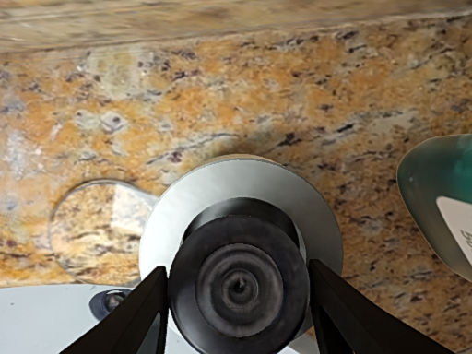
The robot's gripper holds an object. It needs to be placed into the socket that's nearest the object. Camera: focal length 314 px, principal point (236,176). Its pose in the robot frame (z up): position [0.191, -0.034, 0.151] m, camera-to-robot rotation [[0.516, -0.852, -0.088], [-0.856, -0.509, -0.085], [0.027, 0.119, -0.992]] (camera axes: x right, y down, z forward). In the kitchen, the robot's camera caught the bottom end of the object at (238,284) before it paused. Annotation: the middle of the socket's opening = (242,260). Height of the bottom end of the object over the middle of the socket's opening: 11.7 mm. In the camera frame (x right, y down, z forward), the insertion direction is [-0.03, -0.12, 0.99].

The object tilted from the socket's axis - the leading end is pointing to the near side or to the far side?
far side

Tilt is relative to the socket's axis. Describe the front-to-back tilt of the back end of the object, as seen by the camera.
Leaning toward the camera

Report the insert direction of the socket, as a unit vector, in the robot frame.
[0.00, 0.00, -1.00]

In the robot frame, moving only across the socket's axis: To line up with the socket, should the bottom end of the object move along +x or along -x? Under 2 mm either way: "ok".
+x

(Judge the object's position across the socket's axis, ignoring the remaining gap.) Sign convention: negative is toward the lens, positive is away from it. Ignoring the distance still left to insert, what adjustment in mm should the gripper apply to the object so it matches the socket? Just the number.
-4

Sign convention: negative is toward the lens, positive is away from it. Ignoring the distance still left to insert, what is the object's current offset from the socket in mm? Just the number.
4

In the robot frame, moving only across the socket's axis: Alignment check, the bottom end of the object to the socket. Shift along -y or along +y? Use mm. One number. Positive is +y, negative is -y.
1

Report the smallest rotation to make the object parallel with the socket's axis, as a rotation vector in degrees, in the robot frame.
[12, -18, 0]
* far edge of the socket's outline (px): (248,320)
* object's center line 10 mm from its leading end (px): (238,286)
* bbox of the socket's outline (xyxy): [177, 197, 306, 320]
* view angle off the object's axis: 4°
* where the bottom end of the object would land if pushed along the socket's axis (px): (237,270)
